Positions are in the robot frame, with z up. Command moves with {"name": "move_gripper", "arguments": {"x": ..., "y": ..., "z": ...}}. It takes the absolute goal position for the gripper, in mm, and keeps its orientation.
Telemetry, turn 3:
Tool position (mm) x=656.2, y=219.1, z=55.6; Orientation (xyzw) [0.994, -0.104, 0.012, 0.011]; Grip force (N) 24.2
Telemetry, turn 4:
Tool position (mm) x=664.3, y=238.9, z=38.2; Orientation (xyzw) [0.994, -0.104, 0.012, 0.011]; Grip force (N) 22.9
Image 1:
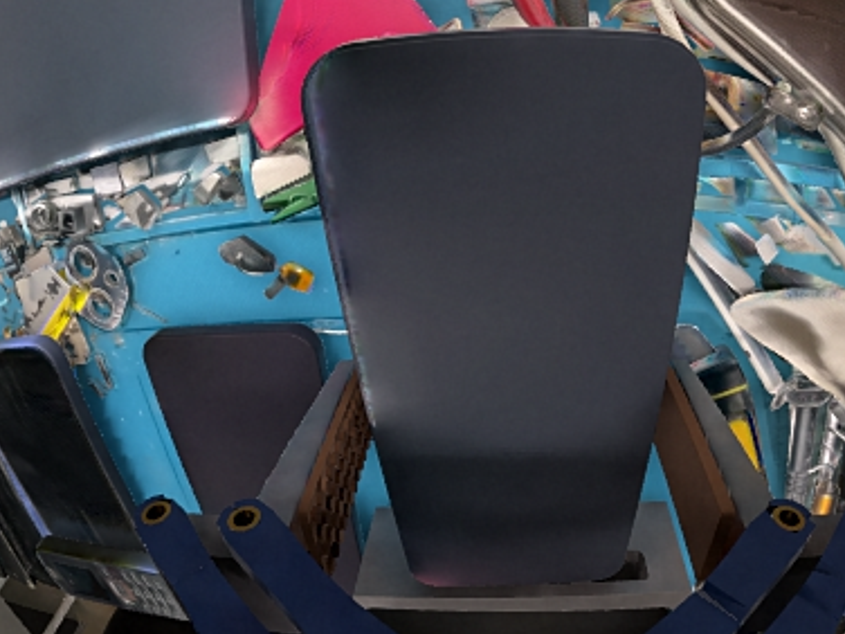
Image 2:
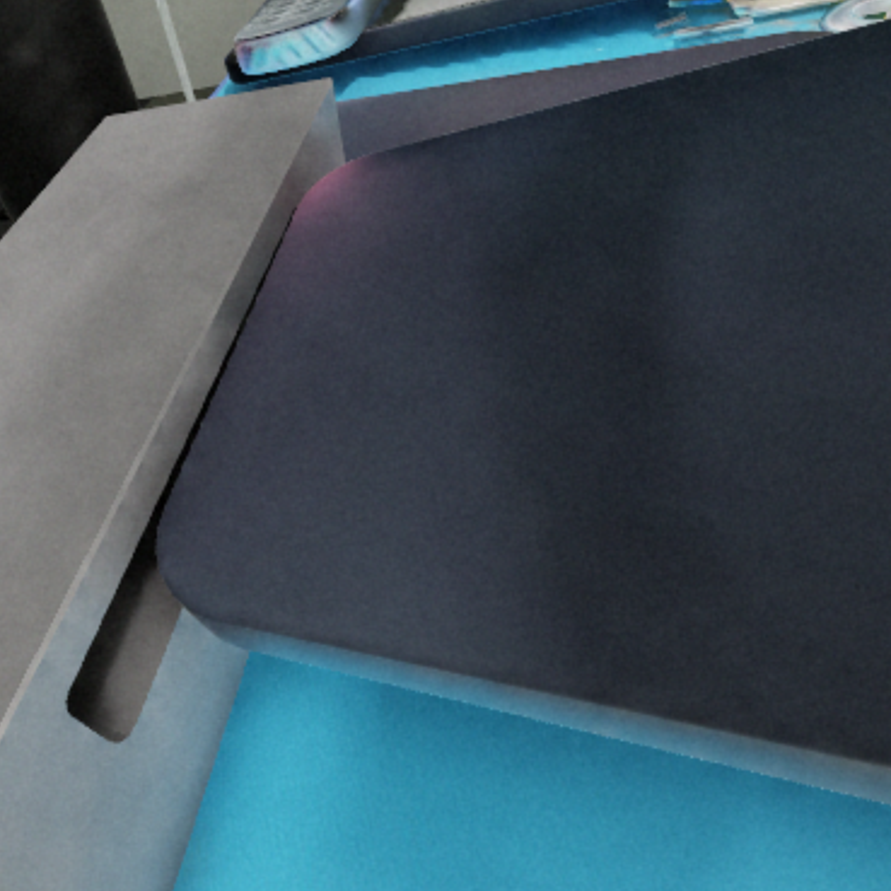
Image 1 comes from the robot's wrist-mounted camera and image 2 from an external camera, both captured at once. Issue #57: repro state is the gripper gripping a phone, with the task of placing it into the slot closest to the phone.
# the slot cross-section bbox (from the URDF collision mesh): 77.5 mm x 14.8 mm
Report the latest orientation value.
[0.994, -0.104, 0.012, 0.011]
